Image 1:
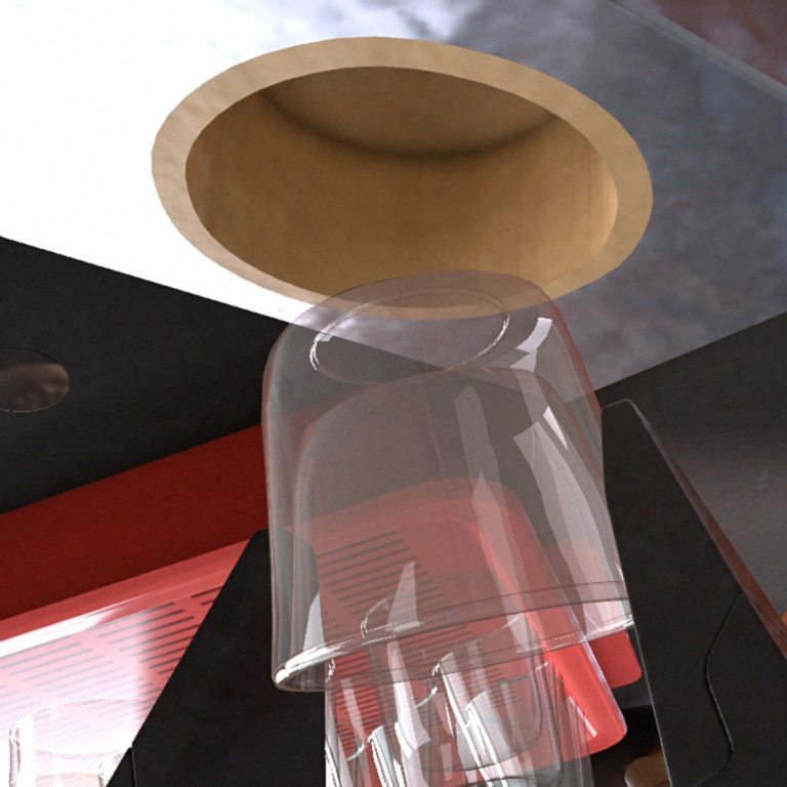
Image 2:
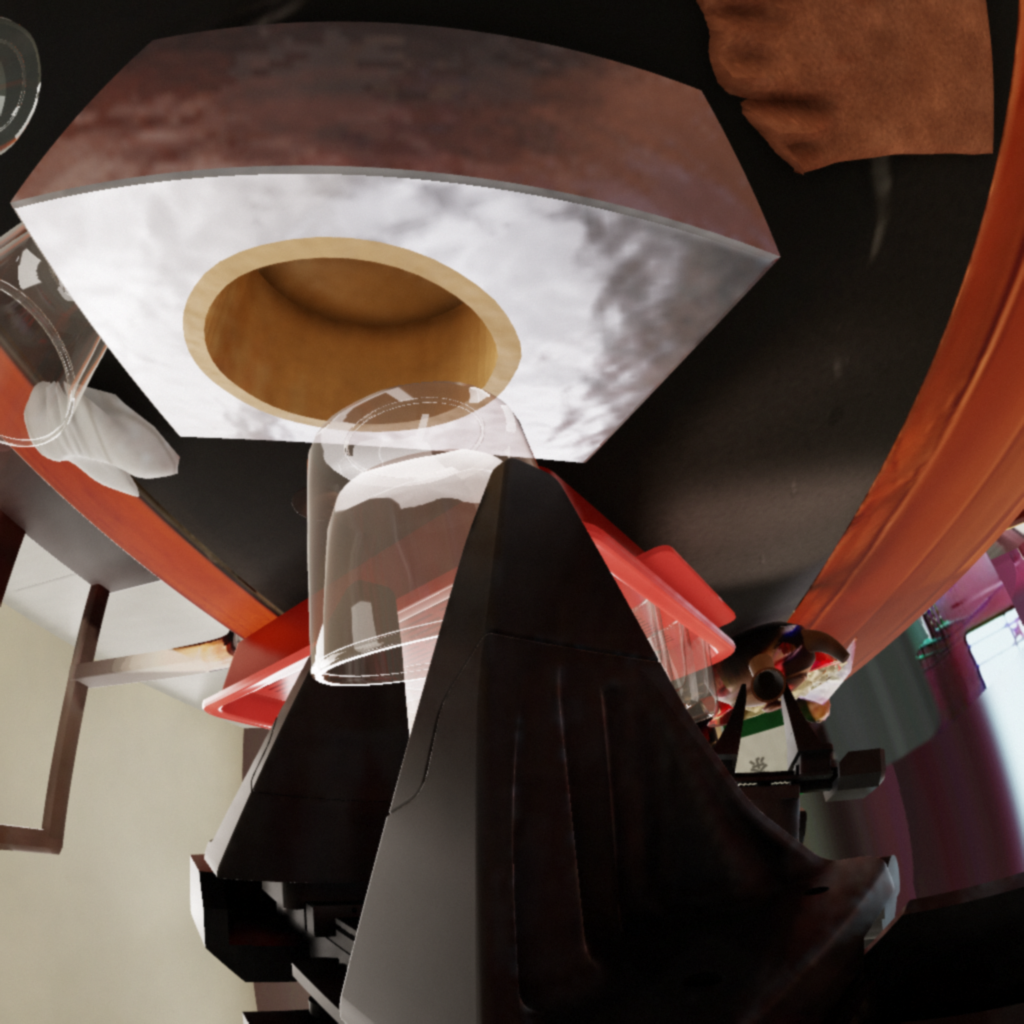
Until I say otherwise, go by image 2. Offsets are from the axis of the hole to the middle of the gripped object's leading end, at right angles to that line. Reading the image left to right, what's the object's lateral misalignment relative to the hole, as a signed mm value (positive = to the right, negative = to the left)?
+15.9 mm

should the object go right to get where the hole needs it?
no

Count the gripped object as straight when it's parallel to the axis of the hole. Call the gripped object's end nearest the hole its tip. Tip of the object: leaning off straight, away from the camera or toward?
Away

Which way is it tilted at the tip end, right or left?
left

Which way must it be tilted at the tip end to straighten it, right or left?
right

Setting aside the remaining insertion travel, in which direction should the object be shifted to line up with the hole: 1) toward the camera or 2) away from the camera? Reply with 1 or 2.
1
